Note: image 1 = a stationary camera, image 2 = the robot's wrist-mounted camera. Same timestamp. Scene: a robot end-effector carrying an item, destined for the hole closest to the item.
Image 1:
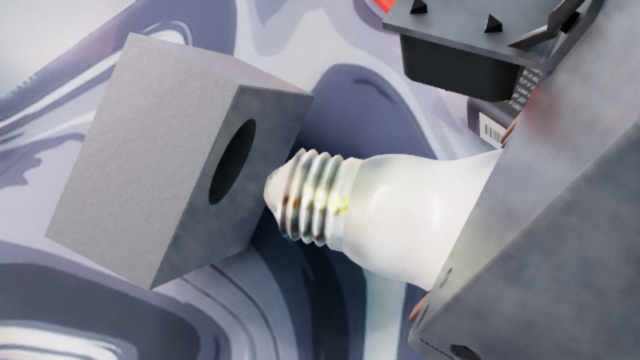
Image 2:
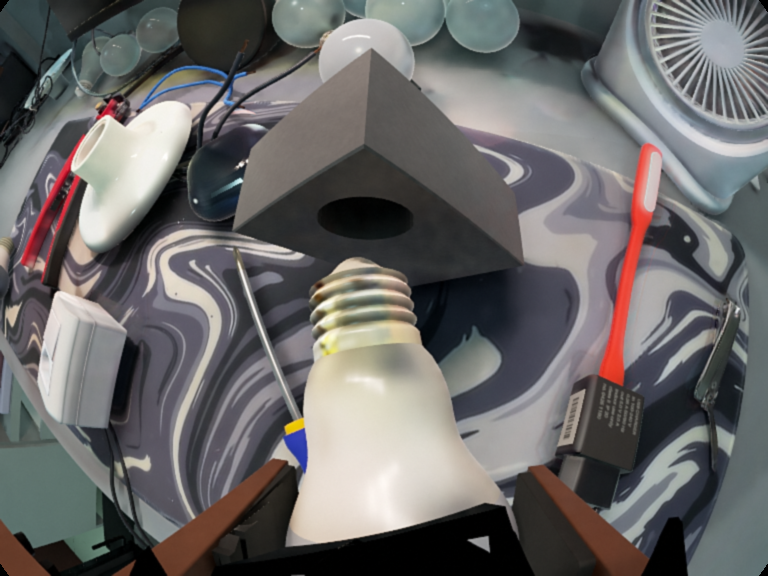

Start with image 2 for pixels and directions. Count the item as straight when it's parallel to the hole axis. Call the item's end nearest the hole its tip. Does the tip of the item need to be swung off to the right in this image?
Yes.
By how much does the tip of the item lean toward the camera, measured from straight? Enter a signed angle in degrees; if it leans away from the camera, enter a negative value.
-9.2°
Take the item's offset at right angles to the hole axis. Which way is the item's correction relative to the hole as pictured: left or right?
Right
